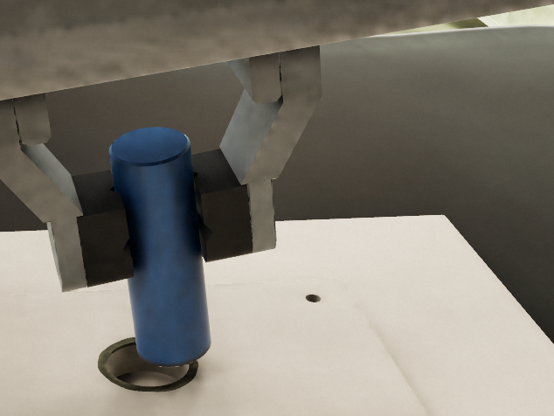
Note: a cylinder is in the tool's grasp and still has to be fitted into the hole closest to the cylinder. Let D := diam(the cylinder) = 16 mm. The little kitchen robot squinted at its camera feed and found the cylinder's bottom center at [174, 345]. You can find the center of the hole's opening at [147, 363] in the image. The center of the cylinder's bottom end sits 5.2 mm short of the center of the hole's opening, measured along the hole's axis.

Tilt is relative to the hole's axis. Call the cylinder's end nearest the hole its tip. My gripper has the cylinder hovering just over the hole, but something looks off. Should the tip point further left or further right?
Further left.
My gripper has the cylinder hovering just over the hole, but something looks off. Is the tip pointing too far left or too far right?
Too far right.
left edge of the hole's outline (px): [106, 360]
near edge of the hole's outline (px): [145, 386]
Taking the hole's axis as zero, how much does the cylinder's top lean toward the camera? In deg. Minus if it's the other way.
5
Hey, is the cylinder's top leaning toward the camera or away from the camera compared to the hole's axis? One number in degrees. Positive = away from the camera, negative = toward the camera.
-5
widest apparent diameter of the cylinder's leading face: 74 px
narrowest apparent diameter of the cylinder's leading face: 44 px
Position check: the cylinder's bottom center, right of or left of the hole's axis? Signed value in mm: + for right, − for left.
5.4
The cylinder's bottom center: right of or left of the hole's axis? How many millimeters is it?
5.4 mm right
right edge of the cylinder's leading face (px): [211, 343]
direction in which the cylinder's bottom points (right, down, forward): [0.06, 0.86, 0.50]
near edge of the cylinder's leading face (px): [173, 368]
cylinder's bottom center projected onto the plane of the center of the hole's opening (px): [172, 366]
